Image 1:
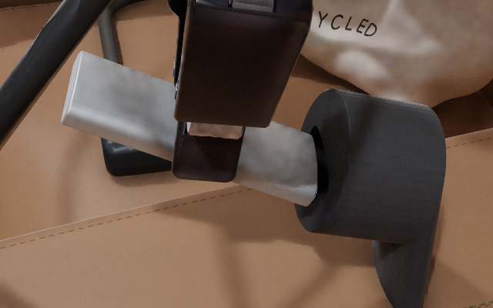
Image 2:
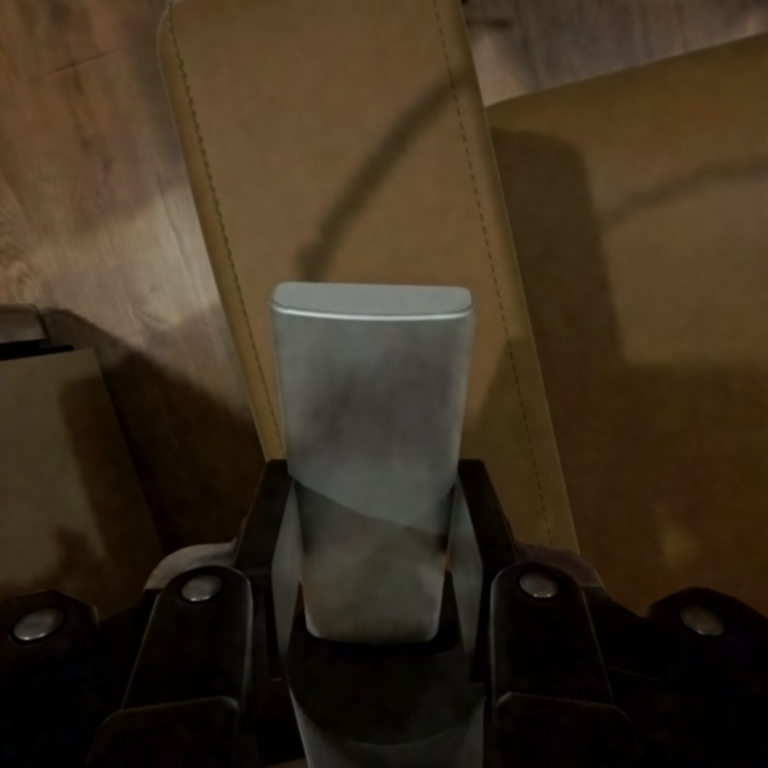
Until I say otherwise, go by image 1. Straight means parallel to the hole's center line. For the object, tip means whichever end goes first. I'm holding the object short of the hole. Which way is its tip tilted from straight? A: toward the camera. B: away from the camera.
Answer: B

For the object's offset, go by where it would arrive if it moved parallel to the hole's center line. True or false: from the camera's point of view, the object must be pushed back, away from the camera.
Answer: True

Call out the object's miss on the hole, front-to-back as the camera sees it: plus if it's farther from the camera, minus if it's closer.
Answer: -3.1 mm

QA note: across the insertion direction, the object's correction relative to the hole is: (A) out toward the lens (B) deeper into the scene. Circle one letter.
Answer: B

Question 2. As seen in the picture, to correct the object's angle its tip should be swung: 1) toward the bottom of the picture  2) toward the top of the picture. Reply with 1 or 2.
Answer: 2

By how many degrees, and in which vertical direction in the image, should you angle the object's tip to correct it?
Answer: 10° up

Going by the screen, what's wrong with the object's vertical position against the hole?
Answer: It's low

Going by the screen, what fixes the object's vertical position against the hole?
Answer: Bring it higher

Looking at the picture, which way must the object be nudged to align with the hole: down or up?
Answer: Up
